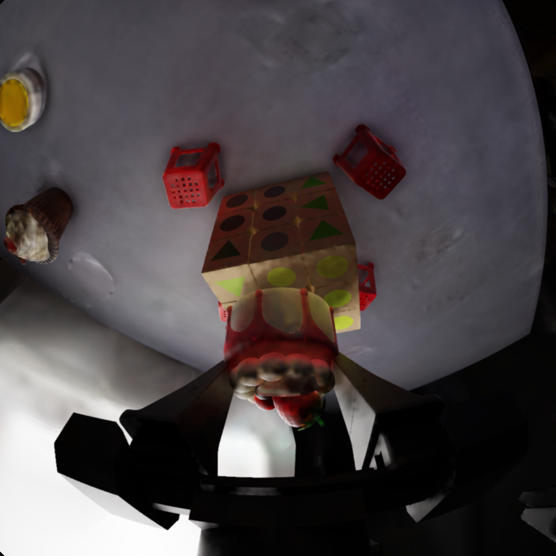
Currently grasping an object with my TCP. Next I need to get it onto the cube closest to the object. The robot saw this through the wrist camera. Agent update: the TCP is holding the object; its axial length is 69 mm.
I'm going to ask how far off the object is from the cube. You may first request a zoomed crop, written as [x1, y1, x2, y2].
[70, 220, 360, 510]
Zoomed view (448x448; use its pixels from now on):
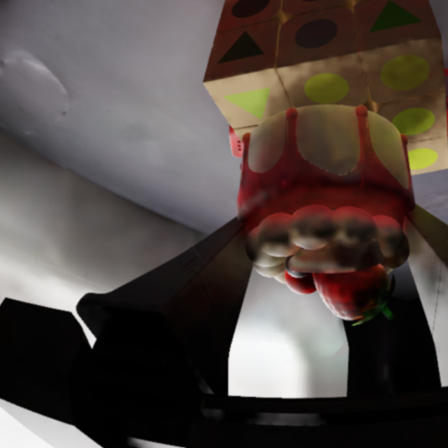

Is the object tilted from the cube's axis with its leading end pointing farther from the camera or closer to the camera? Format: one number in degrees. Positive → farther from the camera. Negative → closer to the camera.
-0.4

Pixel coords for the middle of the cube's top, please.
x=343, y=134

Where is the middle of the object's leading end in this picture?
x=322, y=153

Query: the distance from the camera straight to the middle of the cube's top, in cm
17.4 cm

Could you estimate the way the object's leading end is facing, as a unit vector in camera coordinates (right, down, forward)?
[-0.03, -0.73, 0.68]

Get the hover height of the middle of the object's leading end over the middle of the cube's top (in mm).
9.3 mm

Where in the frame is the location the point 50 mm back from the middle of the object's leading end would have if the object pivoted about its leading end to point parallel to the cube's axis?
x=325, y=272

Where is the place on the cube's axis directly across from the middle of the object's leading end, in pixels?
x=344, y=153

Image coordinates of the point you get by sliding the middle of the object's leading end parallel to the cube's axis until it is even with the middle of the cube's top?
x=322, y=134
